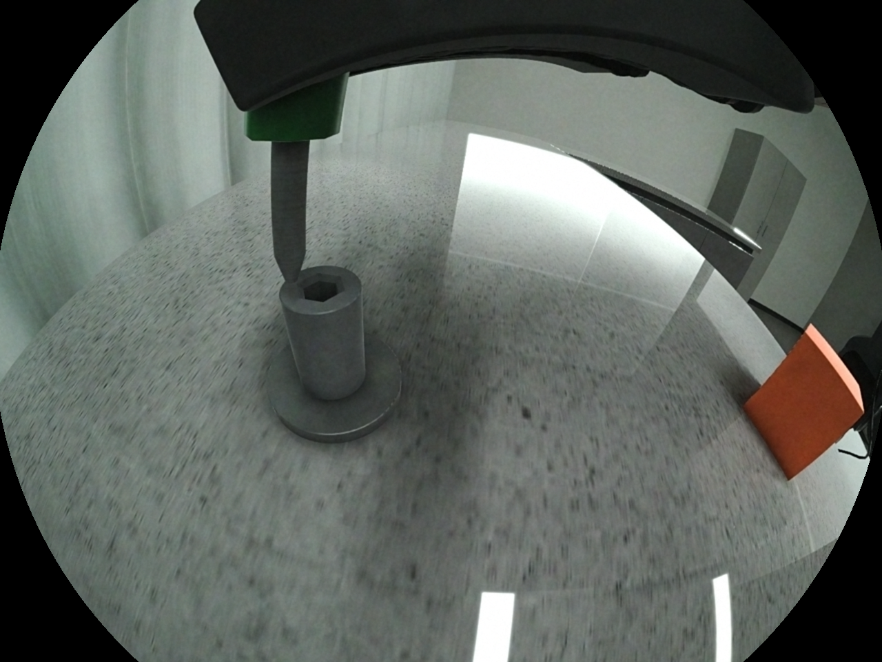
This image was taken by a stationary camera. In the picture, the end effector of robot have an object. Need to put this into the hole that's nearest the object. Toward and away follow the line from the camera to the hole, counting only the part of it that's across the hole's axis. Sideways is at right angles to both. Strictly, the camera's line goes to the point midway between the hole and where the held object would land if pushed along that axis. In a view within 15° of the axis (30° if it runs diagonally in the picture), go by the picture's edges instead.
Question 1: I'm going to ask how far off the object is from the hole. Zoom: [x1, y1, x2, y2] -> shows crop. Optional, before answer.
[150, 150, 400, 400]
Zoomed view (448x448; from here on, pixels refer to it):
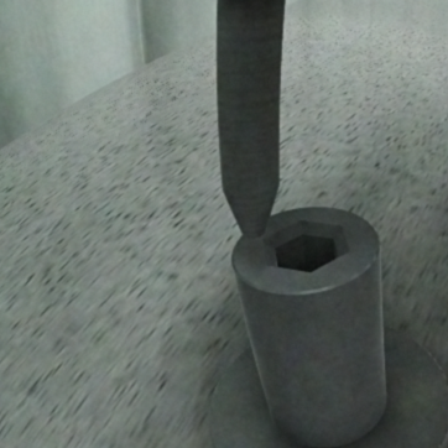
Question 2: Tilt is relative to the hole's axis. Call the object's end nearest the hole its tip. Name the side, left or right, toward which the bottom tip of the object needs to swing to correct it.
right
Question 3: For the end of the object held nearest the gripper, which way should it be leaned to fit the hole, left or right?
left
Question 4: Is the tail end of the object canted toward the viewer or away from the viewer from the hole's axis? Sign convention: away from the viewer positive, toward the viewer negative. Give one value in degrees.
-4.1
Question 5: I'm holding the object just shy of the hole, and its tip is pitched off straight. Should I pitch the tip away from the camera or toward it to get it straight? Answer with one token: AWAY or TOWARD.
TOWARD
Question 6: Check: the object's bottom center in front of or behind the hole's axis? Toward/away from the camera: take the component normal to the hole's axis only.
In front
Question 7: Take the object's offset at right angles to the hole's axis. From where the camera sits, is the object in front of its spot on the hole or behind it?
in front
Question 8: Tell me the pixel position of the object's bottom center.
(253, 232)
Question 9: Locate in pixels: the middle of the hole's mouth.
(305, 244)
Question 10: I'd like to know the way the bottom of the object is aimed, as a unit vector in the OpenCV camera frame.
[-0.23, 0.70, 0.67]
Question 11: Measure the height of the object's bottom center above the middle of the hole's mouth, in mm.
7.5 mm
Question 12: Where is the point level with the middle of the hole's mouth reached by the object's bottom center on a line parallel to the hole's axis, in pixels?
(262, 280)
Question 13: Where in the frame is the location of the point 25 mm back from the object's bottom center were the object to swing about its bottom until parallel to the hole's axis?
(232, 33)
